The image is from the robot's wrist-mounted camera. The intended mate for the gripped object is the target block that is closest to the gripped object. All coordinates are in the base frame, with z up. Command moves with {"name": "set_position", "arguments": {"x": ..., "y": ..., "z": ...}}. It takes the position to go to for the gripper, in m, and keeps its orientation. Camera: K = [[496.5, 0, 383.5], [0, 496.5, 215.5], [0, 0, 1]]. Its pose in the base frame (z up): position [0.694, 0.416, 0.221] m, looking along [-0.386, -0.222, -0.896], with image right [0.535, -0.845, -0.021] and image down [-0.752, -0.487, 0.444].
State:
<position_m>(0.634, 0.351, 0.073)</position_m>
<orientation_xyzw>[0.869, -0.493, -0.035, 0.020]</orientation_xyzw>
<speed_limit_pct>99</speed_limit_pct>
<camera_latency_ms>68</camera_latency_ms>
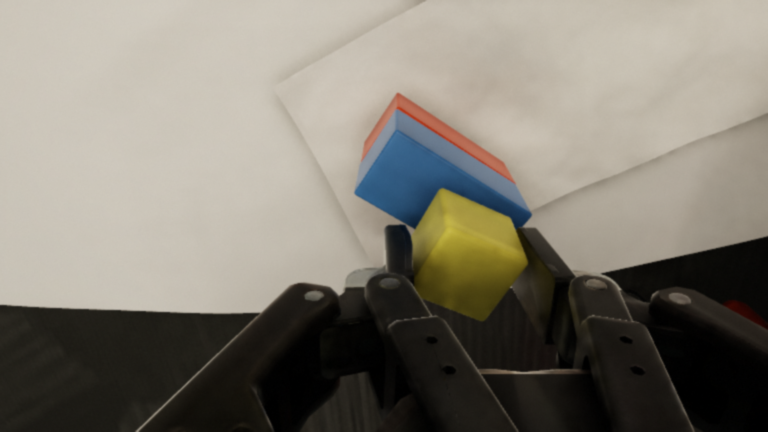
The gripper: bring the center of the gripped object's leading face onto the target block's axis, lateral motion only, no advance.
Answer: {"name": "set_position", "arguments": {"x": 0.639, "y": 0.360, "z": 0.073}}
